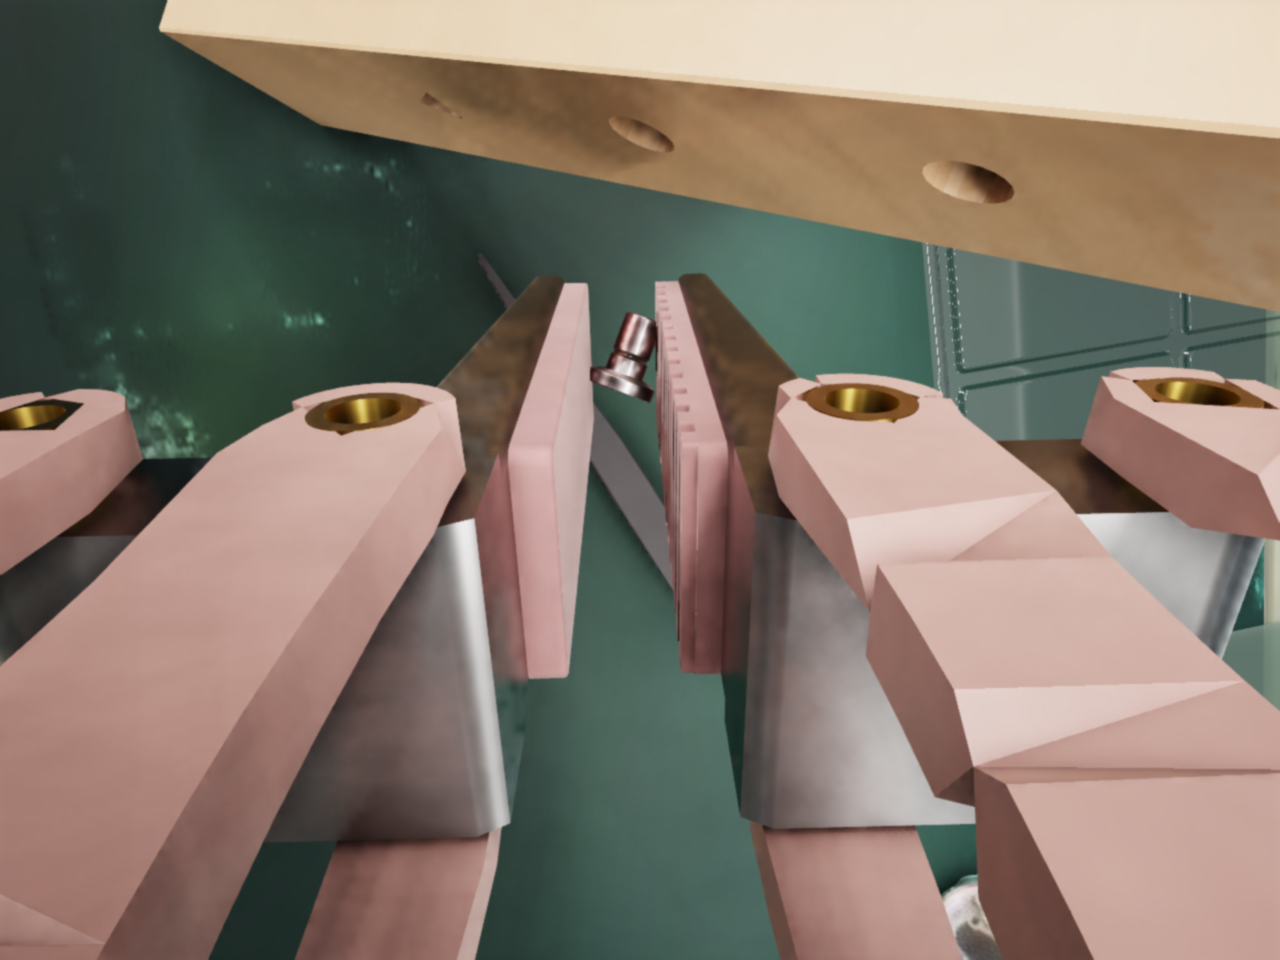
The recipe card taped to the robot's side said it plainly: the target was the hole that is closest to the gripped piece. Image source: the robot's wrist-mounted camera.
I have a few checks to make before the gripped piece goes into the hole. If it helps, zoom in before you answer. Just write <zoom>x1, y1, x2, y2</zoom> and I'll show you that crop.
<zoom>480, 40, 910, 470</zoom>
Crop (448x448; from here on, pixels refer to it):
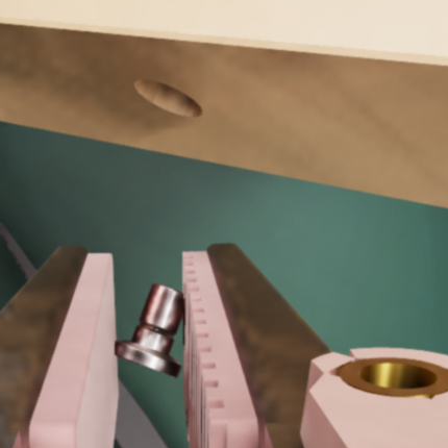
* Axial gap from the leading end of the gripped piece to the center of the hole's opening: 22 mm
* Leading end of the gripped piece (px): (171, 289)
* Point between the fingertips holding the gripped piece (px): (149, 331)

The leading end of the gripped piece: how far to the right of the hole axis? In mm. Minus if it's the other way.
9

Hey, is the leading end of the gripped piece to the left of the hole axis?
No
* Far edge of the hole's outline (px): (165, 109)
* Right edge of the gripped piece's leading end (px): (190, 296)

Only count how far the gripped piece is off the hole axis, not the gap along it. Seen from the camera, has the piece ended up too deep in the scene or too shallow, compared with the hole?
Too shallow

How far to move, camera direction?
3 mm away from the camera.
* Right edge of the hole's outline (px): (202, 113)
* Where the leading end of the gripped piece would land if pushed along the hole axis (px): (237, 119)
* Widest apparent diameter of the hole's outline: 74 px
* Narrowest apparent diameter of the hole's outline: 23 px
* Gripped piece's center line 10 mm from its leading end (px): (144, 363)
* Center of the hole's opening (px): (168, 98)
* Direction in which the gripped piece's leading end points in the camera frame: [0.35, -0.93, -0.11]
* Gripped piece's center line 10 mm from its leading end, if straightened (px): (142, 363)
